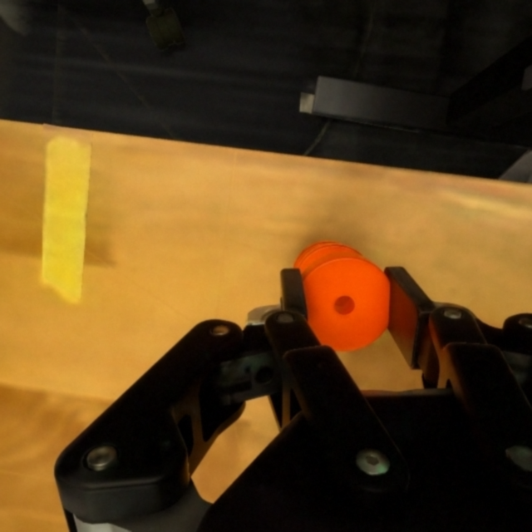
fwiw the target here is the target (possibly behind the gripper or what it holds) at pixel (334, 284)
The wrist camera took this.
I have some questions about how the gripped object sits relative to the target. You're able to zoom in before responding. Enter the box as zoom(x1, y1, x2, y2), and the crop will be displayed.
zoom(270, 200, 430, 360)
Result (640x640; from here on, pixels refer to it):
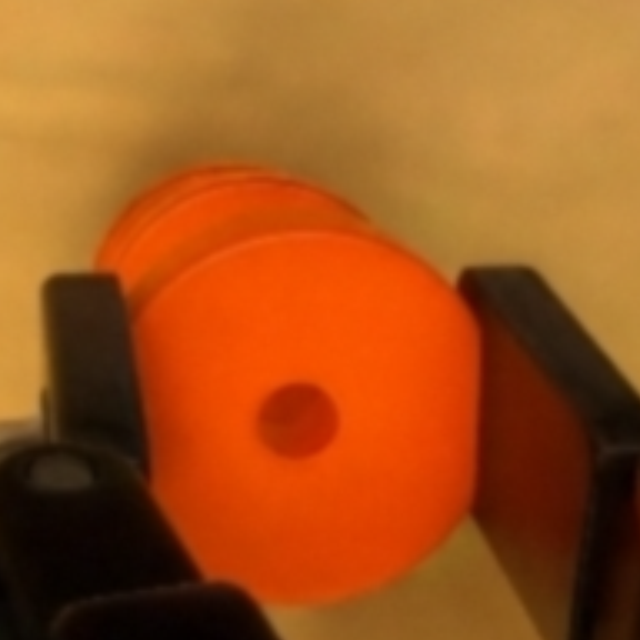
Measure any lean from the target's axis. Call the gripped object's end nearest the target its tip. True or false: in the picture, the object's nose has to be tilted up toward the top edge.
False
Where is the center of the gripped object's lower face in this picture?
(283, 389)
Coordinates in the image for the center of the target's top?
(258, 337)
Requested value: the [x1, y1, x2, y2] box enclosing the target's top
[97, 177, 421, 493]
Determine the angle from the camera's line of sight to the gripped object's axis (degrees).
20°
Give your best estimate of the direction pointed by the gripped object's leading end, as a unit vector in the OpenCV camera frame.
[0.00, -0.24, 0.97]
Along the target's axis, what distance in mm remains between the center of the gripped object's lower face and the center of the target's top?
Unclear from nearly end-on: about 21 to 43 mm. A look from the side would help.
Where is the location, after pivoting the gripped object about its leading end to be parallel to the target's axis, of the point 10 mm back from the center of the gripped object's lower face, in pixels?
(294, 411)
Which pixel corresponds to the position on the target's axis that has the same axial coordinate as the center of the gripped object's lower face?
(287, 393)
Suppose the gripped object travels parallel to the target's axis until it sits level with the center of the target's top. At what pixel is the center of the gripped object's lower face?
(254, 333)
